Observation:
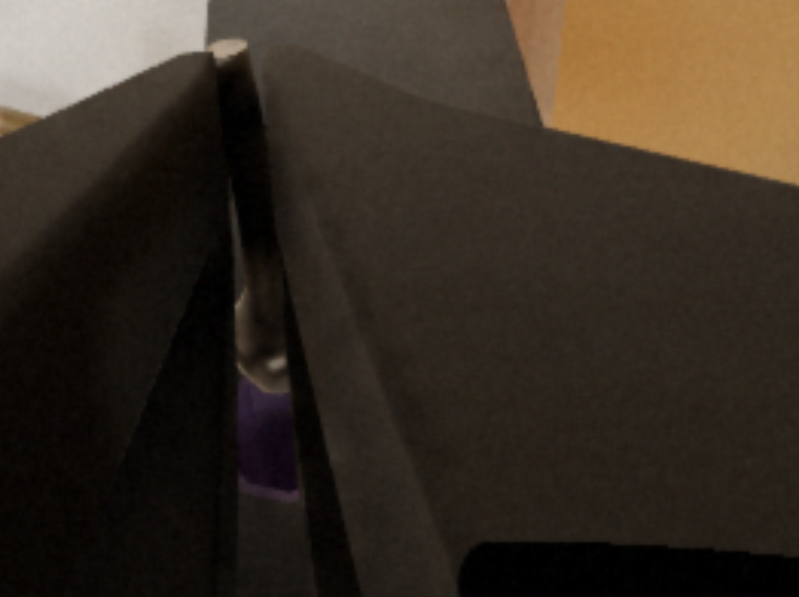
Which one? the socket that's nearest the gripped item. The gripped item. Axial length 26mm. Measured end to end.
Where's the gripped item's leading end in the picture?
(280, 376)
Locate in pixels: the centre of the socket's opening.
(288, 428)
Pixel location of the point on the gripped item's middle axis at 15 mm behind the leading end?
(246, 195)
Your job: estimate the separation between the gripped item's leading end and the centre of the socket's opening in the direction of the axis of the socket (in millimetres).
8.5
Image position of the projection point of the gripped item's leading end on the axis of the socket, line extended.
(275, 354)
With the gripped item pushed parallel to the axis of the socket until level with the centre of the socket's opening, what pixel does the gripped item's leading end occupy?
(293, 451)
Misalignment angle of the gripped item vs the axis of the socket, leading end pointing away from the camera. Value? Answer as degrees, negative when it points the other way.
-15
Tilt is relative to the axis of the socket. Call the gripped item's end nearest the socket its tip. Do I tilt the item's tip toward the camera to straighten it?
No.
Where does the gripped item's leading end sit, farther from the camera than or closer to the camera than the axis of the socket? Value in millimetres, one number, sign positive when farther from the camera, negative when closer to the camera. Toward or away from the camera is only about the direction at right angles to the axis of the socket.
-2.0
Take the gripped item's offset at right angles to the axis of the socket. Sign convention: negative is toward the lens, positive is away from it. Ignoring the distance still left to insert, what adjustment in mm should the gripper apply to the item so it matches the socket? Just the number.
2.0
